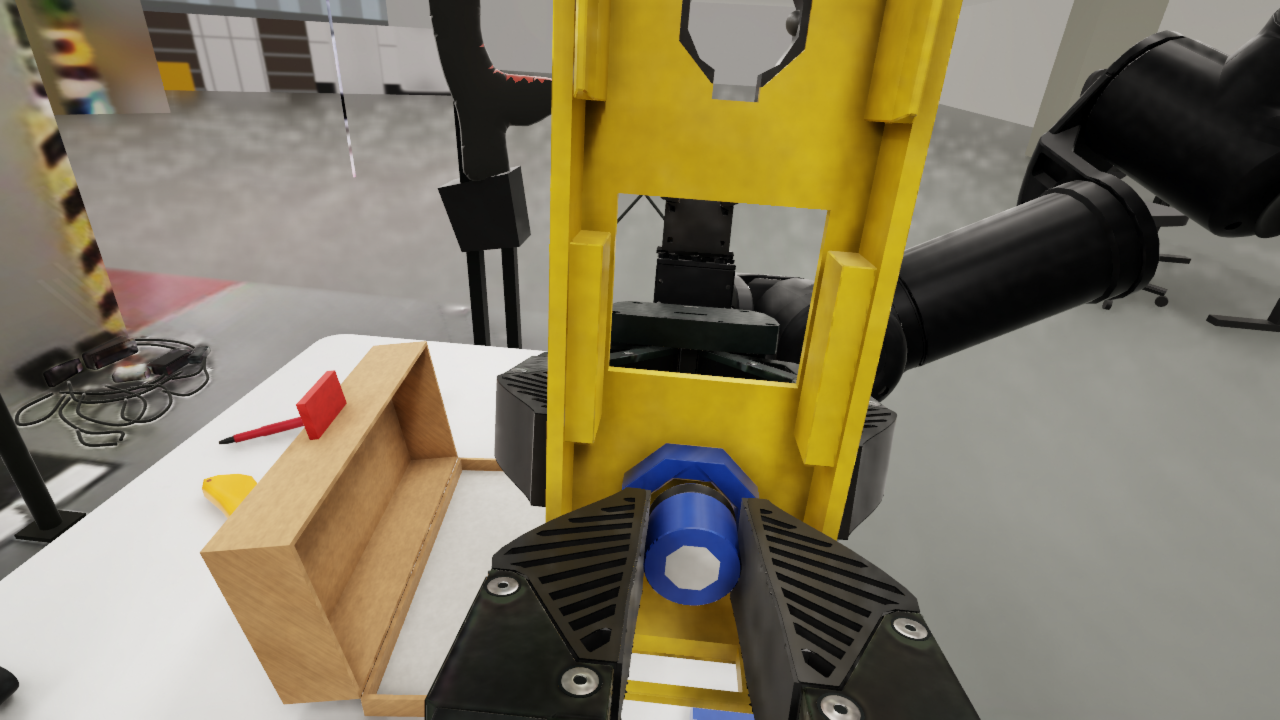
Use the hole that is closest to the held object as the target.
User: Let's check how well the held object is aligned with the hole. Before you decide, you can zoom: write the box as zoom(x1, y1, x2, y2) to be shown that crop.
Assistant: zoom(590, 450, 810, 670)
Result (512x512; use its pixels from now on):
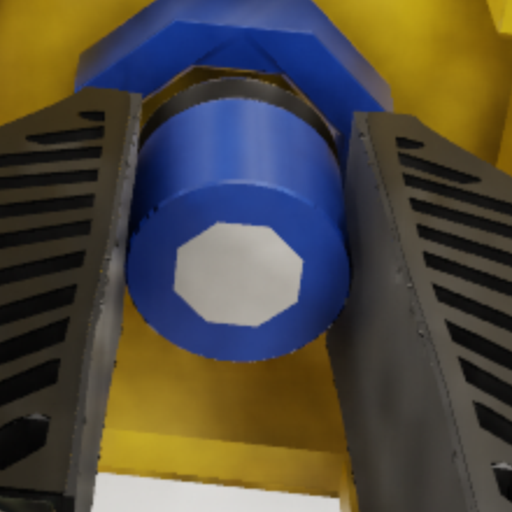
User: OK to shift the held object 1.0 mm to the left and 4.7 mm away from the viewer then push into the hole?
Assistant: Yes. It's already straight, so go ahead.
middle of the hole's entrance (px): [226, 163]
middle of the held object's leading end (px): [235, 152]
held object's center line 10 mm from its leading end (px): [236, 211]
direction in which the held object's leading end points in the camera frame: [0.06, -0.37, 0.93]
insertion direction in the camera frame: [0.06, -0.37, 0.93]
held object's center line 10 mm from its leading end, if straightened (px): [236, 211]
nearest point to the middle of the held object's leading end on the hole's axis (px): [226, 188]
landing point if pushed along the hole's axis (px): [234, 128]
